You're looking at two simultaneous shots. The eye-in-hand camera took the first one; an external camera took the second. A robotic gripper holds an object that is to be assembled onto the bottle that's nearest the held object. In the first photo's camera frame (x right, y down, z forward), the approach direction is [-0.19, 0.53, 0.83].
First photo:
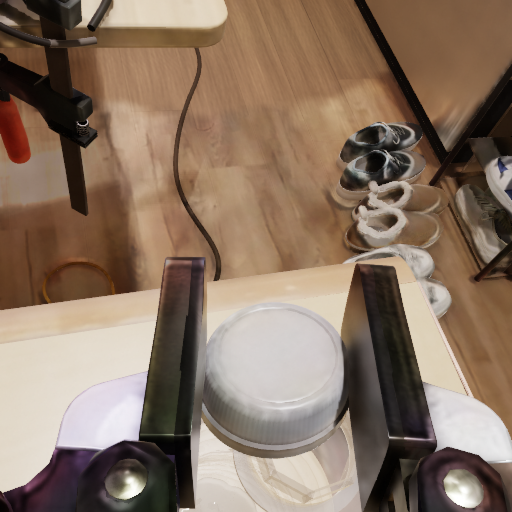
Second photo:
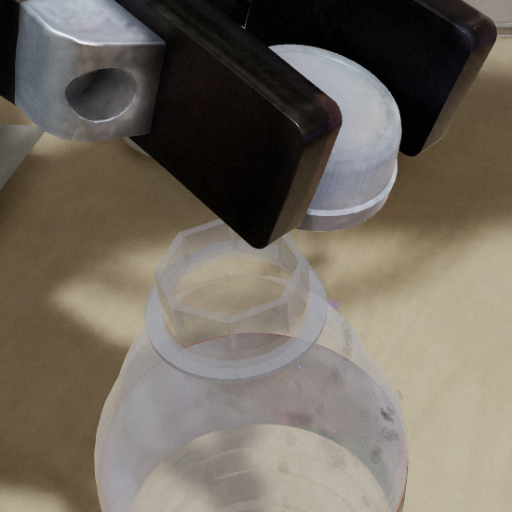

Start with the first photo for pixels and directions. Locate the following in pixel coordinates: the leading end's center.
(273, 388)
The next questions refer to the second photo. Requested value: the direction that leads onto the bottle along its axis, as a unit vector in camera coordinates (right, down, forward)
[0.09, 0.64, 0.76]
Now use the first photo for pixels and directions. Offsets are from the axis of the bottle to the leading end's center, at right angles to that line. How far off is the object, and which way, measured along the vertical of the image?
4 mm toward the top
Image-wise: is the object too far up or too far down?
Too far up
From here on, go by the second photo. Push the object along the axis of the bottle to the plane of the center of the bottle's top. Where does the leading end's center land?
(299, 236)
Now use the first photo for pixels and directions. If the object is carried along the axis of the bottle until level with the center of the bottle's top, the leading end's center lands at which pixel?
(257, 412)
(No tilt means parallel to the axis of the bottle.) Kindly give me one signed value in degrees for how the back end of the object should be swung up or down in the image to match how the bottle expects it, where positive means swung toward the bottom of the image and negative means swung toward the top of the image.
+14°
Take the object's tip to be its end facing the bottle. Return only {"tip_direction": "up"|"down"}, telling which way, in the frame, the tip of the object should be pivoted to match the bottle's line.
{"tip_direction": "up"}
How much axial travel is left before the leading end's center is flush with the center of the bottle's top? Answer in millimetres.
15 mm
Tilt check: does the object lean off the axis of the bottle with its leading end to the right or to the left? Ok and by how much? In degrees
Right, 8°
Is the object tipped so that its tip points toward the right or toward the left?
Its tip points toward the right.
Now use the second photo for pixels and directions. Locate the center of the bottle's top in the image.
(230, 265)
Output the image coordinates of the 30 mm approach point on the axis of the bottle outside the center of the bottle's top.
(212, 104)
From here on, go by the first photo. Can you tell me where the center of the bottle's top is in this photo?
(312, 435)
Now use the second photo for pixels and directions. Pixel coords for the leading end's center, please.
(297, 159)
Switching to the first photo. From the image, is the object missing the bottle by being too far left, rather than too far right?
Yes
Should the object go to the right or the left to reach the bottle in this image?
The right
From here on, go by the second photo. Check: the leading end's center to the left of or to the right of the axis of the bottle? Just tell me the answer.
Right
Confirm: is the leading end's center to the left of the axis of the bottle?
No
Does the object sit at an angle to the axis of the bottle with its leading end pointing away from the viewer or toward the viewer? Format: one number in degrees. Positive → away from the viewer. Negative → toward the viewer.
4
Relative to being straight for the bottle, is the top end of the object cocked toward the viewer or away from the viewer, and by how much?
Toward the viewer, 4°
